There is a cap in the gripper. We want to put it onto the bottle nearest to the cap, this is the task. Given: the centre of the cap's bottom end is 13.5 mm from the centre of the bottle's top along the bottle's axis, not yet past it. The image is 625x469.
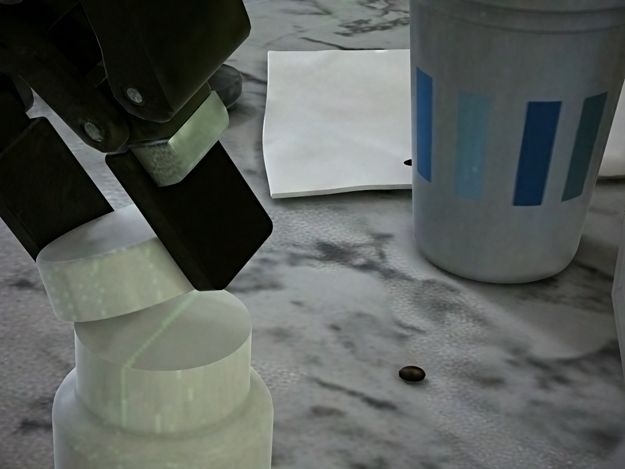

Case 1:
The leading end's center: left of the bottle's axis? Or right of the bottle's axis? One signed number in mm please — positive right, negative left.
-1.8
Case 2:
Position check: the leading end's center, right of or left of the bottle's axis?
Left
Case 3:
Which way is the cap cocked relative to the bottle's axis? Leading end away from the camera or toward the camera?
Toward
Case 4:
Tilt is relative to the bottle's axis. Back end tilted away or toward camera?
away
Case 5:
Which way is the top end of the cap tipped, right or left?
It's tipped left.
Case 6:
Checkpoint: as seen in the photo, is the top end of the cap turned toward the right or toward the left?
left
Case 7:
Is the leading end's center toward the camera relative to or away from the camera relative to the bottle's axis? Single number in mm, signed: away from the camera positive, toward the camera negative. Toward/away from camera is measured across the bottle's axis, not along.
-3.7
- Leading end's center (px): (155, 278)
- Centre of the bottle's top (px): (163, 320)
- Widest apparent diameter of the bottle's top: 177 px
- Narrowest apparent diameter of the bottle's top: 94 px
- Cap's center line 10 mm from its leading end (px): (140, 237)
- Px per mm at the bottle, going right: 4.4
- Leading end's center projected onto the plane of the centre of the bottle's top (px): (155, 329)
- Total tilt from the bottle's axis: 25 degrees
